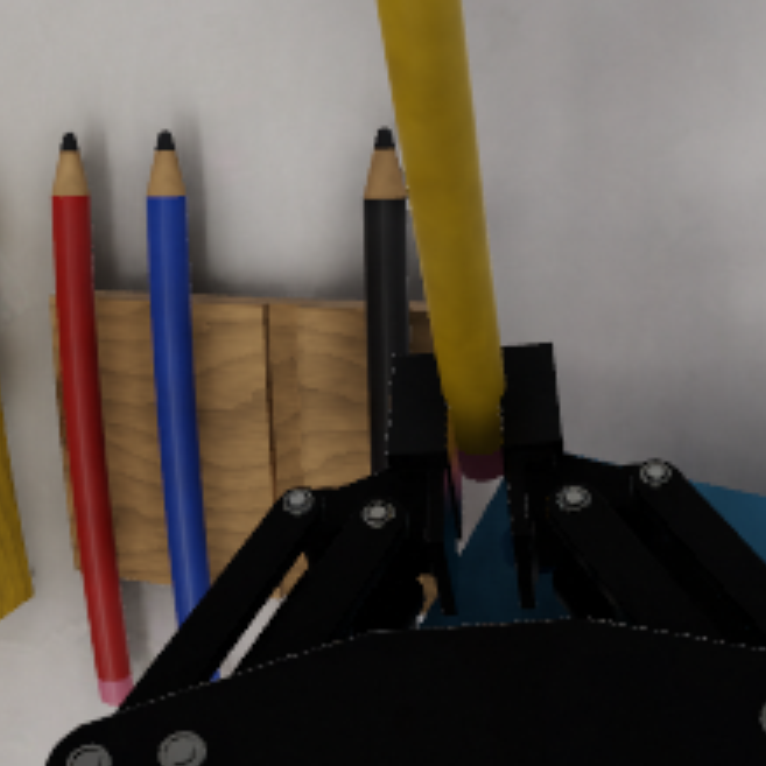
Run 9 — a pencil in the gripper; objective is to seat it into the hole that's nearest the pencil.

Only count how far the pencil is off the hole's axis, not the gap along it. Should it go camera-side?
Yes.
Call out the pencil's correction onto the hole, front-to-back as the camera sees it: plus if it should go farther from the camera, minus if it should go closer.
-3.2 mm
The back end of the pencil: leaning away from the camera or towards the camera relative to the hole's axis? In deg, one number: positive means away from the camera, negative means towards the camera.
-8
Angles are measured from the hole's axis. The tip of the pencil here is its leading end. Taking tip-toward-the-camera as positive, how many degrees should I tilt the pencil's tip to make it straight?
8 degrees
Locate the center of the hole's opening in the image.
(538, 544)
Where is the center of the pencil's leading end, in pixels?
(484, 460)
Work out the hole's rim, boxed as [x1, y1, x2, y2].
[499, 515, 576, 574]
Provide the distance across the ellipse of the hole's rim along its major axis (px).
77 px
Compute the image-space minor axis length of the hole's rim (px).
59 px
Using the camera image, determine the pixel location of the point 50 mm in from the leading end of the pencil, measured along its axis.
(447, 201)
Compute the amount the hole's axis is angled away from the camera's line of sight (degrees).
39 degrees
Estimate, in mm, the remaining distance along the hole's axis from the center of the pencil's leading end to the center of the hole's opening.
16.9 mm
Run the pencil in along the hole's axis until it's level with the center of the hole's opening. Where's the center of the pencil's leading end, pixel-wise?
(494, 533)
